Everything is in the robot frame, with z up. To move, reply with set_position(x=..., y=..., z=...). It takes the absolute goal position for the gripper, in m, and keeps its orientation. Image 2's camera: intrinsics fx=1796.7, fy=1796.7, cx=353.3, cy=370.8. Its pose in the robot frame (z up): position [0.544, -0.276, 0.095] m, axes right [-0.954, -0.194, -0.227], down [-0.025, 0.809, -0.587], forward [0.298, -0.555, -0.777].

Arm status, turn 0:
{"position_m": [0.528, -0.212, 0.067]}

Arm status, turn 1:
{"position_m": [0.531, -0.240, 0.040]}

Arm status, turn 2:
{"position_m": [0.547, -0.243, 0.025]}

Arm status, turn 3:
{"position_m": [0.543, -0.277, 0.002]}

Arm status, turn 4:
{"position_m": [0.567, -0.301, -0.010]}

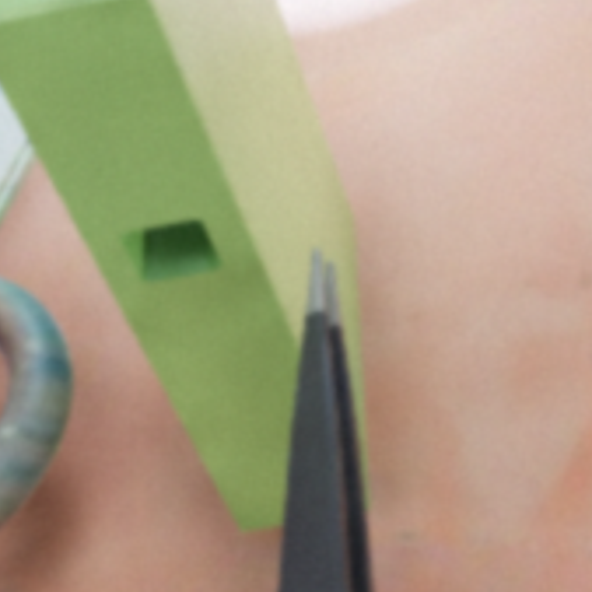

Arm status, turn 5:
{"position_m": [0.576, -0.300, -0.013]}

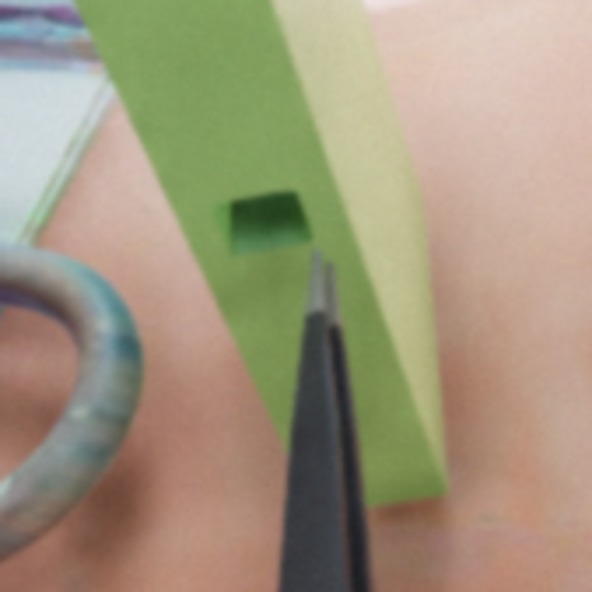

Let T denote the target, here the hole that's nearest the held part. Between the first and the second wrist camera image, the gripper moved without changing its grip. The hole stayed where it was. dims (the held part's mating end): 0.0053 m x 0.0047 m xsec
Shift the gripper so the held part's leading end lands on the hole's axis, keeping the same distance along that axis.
set_position(x=0.580, y=-0.299, z=-0.009)
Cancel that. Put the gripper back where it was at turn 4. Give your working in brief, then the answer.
Now at [0.576, -0.300, -0.013]
Move by [-0.009, -0.001, 0.003]
x: 0.576 - 0.009 = 0.567
y: -0.300 - 0.001 = -0.301
z: -0.013 + 0.003 = -0.010
So: set_position(x=0.567, y=-0.301, z=-0.010)
